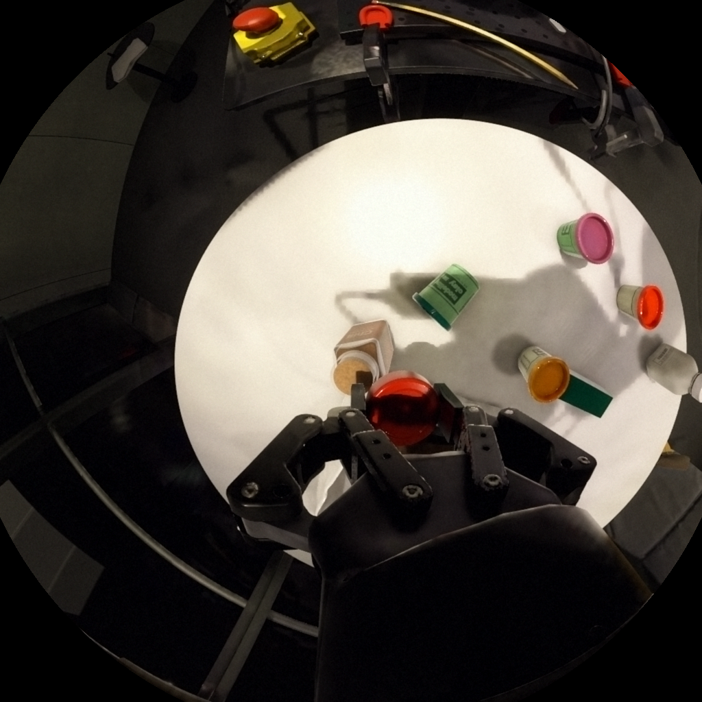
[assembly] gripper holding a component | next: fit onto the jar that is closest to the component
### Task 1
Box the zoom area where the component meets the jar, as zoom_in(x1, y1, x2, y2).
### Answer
zoom_in(280, 290, 510, 520)
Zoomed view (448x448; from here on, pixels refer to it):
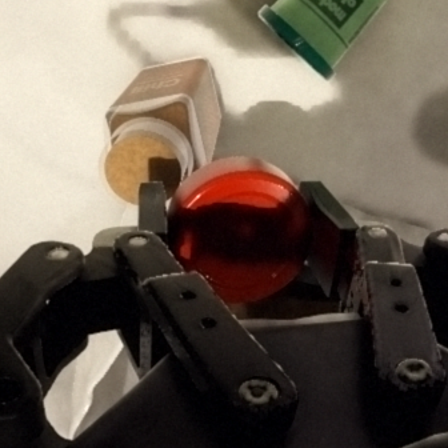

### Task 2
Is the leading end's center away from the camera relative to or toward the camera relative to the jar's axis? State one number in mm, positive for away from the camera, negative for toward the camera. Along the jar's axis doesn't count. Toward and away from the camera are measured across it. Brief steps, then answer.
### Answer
Leading end at (234, 222), jar at (142, 172)
Gap along the axis ≈ 45.0 mm
Pushed straight on, it lands at (241, 163)
Its miss has a component of 39.4 px toward the camera
Scale that way ≈ 2.23 px/mm
Offset = 39.4 / 2.23 = 17.7 mm
=> -17.7

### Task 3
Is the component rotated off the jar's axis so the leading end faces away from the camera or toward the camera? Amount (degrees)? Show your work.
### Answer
Leading end at (234, 222)
10 mm back along its center line: (240, 235)
If it were straight, that would be at (232, 239)
The difference has a component of 5.6 px toward the camera
At about 2.82 px/mm, that's 5.6 / 2.82 = 2.0 mm
Its back end leans asin(2.0 / 10) = 12° that way, so its leading end points away from the camera
=> 12 deg away

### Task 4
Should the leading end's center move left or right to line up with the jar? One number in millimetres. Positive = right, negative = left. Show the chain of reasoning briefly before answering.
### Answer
Leading end at (234, 222), jar at (142, 172)
Gap along the axis ≈ 45.0 mm
Pushed straight on, it lands at (241, 163)
Its miss has a component of 92.1 px right
Scale that way ≈ 2.49 px/mm
Offset = 92.1 / 2.49 = 37.0 mm
=> -37.0

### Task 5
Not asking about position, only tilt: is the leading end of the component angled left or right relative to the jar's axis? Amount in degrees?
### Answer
11 deg left

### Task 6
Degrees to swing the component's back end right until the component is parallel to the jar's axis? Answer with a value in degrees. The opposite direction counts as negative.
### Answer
-11

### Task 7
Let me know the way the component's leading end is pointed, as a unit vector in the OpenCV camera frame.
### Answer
[0.00, -0.21, 0.98]

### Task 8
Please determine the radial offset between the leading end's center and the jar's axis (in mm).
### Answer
41.1
